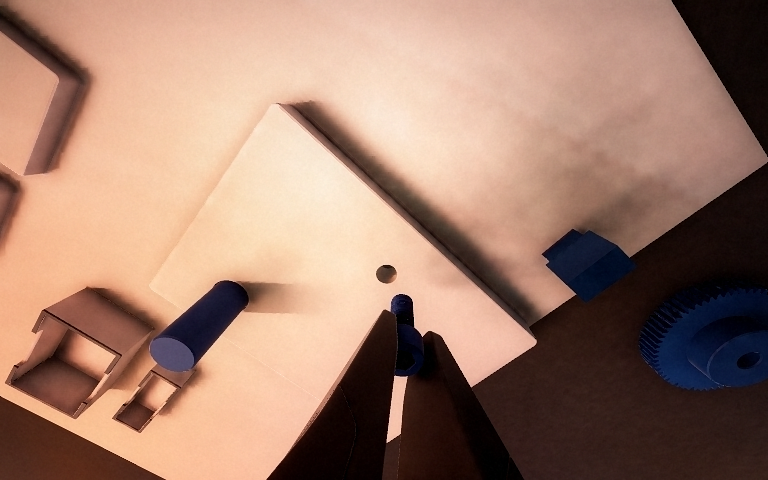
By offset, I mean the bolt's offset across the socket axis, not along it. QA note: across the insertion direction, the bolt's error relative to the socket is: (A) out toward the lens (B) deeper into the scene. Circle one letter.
B
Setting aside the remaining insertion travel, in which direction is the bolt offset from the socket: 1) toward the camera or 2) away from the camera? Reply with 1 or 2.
2
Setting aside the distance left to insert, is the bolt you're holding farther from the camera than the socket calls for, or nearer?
Farther
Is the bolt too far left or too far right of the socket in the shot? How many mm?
Right, 6.4 mm
